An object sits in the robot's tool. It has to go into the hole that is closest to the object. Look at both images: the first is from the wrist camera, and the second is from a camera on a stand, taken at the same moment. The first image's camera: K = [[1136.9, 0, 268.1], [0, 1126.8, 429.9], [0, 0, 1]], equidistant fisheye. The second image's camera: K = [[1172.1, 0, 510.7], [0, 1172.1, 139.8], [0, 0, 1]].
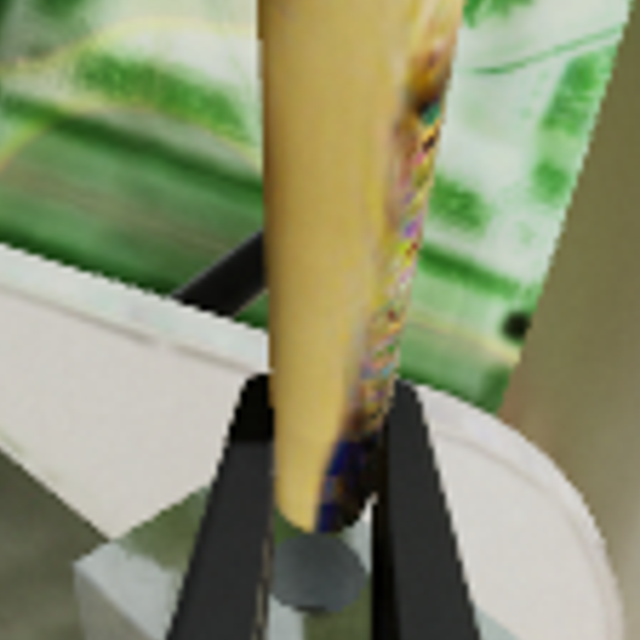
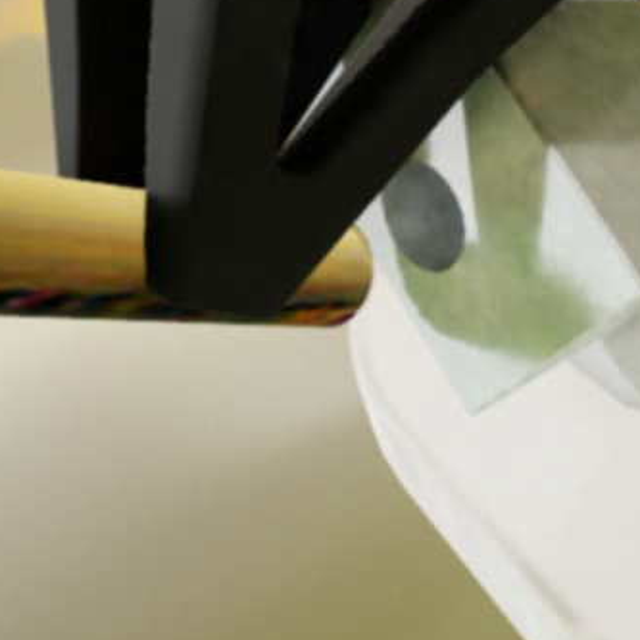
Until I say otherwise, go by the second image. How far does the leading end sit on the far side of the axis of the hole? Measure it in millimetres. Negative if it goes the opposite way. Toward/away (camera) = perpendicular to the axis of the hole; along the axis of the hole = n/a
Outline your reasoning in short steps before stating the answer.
The second image: leading end at (337, 272), hole at (422, 216)
The first image: leading end at (322, 490), hole at (314, 573)
Let g be the gap along the axis, d the offset away from the second image's camera, and s the offset downward in the second image
s ≈ 2.2 mm
In the second image it looks 11.3 mm out along the axis: 0.77 g + 0.64 d - 0.01 s = 11.3
In the first image it looks 0.2 mm across the axis (right is positive): 0.84 d - 0.54 s = 0.2
Solving: g = 13.3 mm, d = 1.7 mm
Answer: 1.7

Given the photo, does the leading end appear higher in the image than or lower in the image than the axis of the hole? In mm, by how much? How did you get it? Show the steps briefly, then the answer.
Leading end at (337, 272), hole at (422, 216)
Gap along the axis ≈ 13.4 mm
Pushed straight in, it lands at (421, 236)
Its miss has a component of 17.8 px toward the bottom of the picture
Scale that way ≈ 8.22 px/mm
Offset = 17.8 / 8.22 = 2.2 mm
Answer: lower, 2.2 mm

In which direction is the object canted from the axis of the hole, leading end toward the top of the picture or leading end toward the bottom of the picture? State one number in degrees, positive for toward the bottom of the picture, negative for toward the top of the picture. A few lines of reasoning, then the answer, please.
Leading end at (337, 272)
30 mm back along its center line: (110, 252)
If it were straight, that would be at (98, 375)
The difference has a component of 107.8 px toward the top of the picture
At about 10.53 px/mm, that's 107.8 / 10.53 = 10.2 mm
Its rear end leans asin(10.2 / 30) = 20° that way, so its leading end points toward the bottom of the picture
Answer: 20

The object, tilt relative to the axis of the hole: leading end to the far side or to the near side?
far side
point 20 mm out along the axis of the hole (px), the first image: (322, 469)
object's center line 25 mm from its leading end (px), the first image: (329, 411)
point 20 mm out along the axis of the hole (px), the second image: (291, 270)
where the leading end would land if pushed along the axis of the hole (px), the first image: (317, 558)
